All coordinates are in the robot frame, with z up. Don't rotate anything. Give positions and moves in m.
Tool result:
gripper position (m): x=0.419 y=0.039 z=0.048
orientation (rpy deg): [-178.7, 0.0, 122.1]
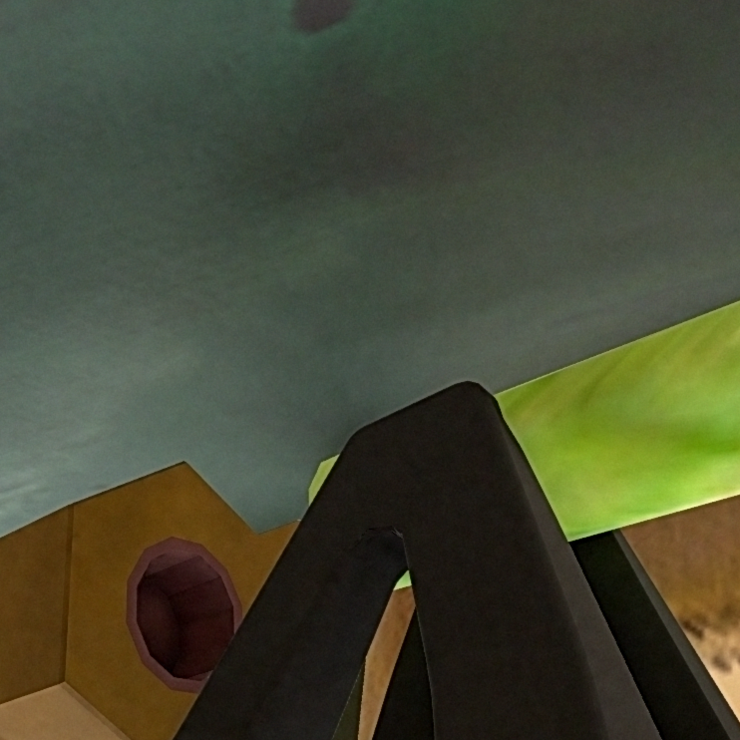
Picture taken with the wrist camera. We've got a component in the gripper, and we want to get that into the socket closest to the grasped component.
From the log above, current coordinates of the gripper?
x=0.419 y=0.039 z=0.048
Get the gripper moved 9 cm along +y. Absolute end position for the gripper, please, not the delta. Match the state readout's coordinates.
x=0.419 y=0.129 z=0.048
